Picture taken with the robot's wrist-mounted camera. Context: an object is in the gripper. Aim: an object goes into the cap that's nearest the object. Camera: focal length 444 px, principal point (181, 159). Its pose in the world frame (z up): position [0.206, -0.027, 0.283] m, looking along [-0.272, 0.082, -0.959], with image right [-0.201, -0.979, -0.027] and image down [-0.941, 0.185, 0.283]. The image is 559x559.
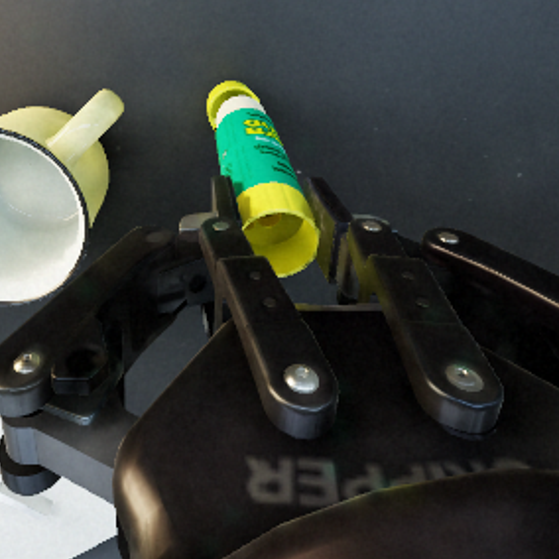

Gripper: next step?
Swing the object's rear end 12° toward the top of the picture, pivoting on its leading end. Shift the object 1.8 mm left. Then slide it straight in.
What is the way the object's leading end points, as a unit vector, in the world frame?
[0.21, -0.02, -0.98]
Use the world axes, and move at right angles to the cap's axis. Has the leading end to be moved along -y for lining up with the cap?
No
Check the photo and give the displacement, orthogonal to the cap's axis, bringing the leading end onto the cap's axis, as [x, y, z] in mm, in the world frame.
[0.4, 1.8, 0.0]
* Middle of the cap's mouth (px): (234, 113)
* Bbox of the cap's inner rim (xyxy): [210, 88, 259, 136]
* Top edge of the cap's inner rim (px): (235, 88)
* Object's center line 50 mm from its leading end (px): (252, 159)
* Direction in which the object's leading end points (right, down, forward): [0.00, -0.48, 0.88]
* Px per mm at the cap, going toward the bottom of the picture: 1.7
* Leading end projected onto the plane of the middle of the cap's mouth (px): (238, 113)
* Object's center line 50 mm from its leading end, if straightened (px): (251, 137)
